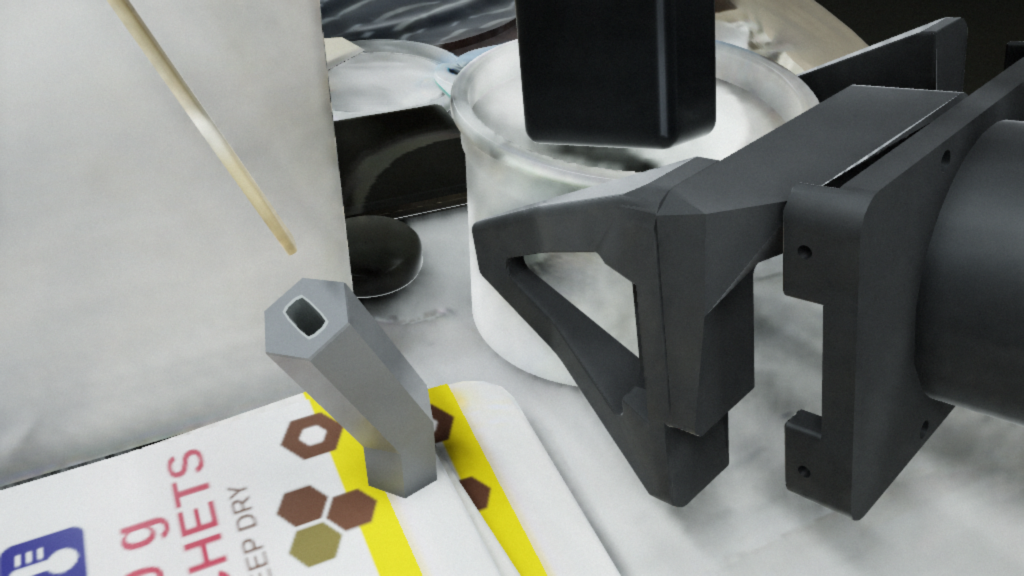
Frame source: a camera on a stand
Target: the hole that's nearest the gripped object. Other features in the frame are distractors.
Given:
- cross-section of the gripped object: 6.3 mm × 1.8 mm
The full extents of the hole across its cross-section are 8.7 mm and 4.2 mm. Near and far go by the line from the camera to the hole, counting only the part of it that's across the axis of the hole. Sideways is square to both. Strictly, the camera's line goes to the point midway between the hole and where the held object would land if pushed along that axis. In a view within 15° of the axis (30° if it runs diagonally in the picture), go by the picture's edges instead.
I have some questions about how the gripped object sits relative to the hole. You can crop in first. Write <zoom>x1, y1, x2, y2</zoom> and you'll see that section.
<zoom>140, 130, 440, 430</zoom>
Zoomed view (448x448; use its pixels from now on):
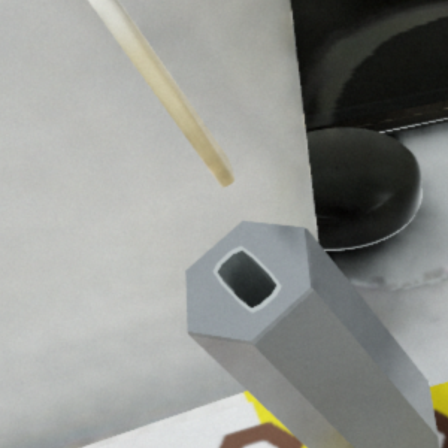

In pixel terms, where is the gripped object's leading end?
(224, 171)

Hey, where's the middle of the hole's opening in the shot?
(246, 278)

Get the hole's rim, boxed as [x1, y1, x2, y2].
[217, 250, 276, 307]

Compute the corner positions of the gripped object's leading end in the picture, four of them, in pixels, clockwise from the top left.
(213, 163), (227, 154), (236, 181), (221, 189)

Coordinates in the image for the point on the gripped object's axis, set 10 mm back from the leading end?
(173, 99)

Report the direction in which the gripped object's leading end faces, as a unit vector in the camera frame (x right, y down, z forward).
[0.37, 0.71, 0.60]

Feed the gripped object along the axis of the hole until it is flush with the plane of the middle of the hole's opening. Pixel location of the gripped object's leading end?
(278, 236)

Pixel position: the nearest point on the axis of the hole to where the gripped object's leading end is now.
(189, 215)

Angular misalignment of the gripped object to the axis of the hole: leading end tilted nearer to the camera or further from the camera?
nearer

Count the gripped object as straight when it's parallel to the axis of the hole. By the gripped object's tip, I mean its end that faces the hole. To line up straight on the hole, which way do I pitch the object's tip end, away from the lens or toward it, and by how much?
Away from the lens, 14.4°

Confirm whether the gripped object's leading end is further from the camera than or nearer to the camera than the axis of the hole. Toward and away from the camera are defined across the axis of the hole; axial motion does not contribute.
further

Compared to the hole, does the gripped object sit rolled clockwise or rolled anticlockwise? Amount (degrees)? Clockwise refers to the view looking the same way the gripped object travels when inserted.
clockwise, 15.3°

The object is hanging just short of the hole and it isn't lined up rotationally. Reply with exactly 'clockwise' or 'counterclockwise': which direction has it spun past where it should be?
clockwise
